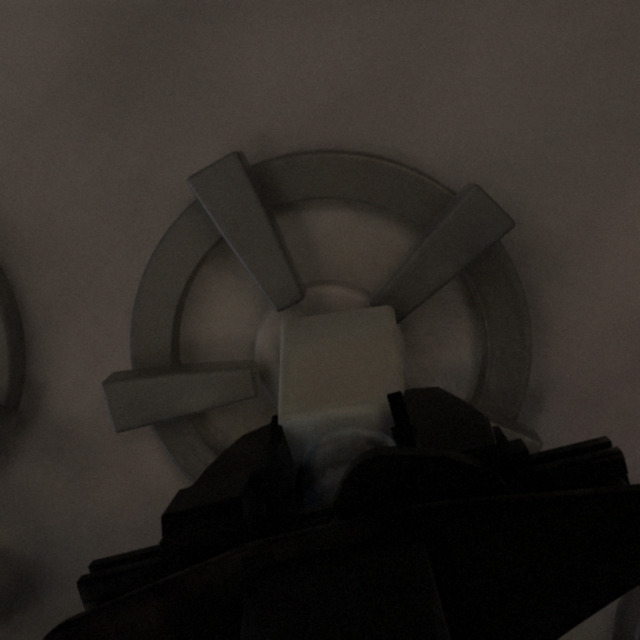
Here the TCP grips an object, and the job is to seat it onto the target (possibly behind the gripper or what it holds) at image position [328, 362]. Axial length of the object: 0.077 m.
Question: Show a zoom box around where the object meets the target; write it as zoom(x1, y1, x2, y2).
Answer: zoom(190, 240, 500, 550)
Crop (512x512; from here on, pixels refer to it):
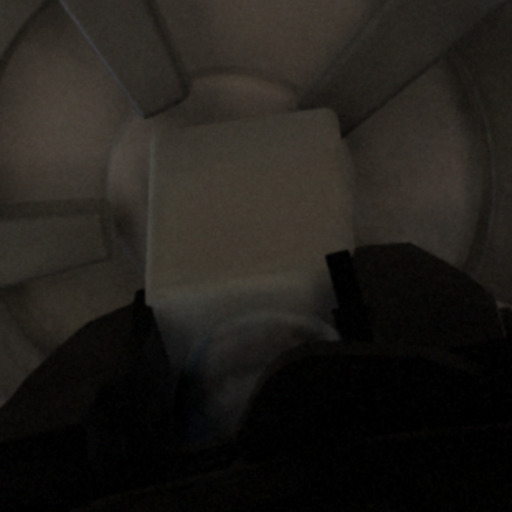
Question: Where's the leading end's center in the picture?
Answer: (255, 203)
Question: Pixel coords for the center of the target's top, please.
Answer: (228, 201)
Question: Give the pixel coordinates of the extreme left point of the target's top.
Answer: (136, 195)
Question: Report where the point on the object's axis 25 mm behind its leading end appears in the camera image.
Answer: (258, 269)
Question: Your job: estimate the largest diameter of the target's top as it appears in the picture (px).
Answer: 184
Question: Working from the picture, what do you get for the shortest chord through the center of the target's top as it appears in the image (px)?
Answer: 173
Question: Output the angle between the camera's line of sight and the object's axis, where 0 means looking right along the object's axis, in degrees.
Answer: 25
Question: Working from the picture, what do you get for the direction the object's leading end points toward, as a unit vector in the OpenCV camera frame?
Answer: [0.01, -0.37, 0.93]
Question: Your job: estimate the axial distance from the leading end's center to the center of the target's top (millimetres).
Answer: 13
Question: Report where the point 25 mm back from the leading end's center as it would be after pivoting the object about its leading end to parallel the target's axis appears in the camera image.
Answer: (254, 249)
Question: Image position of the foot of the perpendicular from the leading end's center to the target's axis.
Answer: (226, 221)
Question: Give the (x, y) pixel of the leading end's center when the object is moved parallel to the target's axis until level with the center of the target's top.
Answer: (256, 183)
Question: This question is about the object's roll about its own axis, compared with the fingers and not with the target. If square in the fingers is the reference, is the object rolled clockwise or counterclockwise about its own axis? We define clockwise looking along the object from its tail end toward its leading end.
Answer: clockwise
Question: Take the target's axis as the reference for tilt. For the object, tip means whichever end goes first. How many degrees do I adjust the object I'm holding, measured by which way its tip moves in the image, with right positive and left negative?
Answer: 2°
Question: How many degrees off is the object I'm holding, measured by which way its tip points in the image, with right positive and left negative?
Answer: -2°
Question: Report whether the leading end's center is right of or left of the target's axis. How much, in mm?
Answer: 5 mm right
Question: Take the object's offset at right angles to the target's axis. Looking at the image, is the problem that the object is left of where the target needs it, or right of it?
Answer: It's right of it.
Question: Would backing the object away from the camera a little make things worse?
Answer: No
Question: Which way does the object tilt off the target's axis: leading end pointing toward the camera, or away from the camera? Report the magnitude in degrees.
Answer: 8° toward
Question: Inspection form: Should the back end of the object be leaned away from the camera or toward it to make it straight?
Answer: The back end should be leaned 8° toward the camera.
